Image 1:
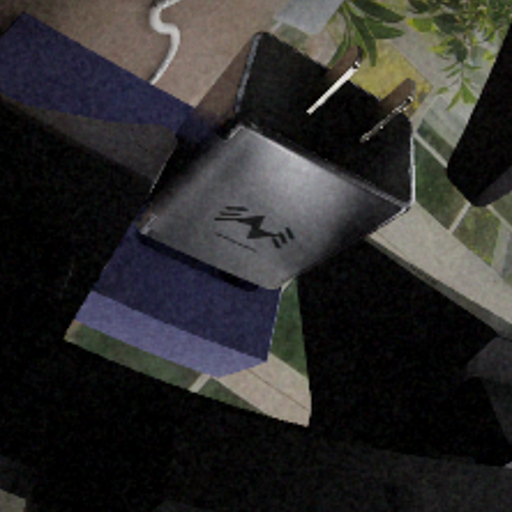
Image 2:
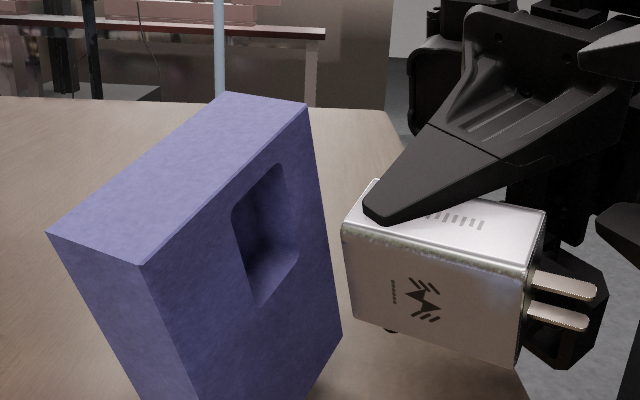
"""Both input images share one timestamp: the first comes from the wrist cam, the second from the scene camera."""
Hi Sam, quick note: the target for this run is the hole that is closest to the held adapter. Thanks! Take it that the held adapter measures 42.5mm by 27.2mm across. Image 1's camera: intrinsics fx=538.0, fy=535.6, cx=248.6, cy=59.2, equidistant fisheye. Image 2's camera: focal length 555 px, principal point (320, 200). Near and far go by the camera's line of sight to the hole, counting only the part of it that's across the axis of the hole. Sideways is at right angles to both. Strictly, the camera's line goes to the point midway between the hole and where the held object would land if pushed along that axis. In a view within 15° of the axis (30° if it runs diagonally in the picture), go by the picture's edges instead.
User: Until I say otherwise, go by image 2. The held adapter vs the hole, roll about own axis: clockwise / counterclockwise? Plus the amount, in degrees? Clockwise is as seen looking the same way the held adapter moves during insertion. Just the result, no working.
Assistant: 1° counterclockwise
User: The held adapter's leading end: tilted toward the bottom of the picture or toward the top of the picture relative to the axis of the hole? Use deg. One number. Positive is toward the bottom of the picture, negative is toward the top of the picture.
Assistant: 1
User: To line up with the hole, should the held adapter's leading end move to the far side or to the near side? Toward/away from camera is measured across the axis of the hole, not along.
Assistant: Near side
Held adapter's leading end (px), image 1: (217, 220)
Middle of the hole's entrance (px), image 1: (207, 232)
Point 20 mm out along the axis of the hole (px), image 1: (236, 206)
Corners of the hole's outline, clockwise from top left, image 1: (159, 168), (272, 224), (256, 295), (131, 239)
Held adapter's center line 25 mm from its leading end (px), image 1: (266, 179)
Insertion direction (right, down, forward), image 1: [-0.48, 0.61, 0.63]
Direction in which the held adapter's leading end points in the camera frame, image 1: [-0.49, 0.60, 0.63]
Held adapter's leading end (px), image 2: (363, 249)
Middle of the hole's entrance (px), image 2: (268, 237)
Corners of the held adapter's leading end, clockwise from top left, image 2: (375, 172), (384, 266), (352, 322), (336, 226)
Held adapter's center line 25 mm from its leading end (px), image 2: (438, 268)
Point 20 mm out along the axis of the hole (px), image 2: (322, 252)
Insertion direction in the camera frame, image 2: [-0.87, -0.21, 0.45]
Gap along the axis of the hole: 27.7 mm
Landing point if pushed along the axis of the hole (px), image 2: (291, 228)
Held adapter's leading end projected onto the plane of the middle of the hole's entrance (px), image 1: (177, 255)
